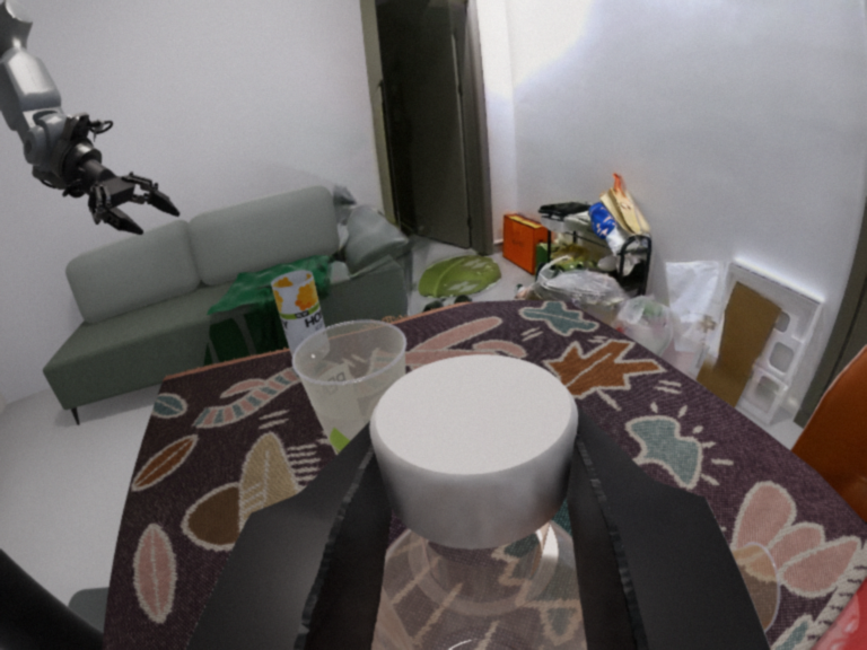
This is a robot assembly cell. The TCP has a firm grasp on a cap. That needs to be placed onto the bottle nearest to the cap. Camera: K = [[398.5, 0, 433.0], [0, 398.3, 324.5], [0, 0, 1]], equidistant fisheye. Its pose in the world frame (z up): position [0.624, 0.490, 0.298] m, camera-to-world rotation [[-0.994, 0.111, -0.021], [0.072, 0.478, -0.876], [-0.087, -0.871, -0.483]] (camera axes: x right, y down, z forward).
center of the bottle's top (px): x=484, y=544
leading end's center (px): x=477, y=472
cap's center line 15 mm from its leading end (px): x=472, y=405
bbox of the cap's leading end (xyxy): [386, 416, 569, 548]
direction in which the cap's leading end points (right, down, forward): [0.11, 0.90, 0.42]
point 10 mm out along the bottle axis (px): x=484, y=523
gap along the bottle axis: 33.5 mm
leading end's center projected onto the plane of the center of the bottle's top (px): x=478, y=558
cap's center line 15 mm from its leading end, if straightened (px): x=475, y=409

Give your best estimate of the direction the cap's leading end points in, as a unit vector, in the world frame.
[-0.02, 0.07, -1.00]

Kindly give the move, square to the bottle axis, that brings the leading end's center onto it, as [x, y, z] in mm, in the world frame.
[-1.9, -3.7, 0.0]

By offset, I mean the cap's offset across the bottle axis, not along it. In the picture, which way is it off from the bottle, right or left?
left

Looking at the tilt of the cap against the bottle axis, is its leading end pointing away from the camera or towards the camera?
towards

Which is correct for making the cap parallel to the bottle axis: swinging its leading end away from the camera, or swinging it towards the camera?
away

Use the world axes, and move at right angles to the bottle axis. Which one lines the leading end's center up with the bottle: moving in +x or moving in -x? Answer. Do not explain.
-x

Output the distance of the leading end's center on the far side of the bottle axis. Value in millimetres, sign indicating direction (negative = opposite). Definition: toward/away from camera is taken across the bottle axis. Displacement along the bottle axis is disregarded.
-3.9

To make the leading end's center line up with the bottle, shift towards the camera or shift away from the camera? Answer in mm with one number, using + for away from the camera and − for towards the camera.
+3.9
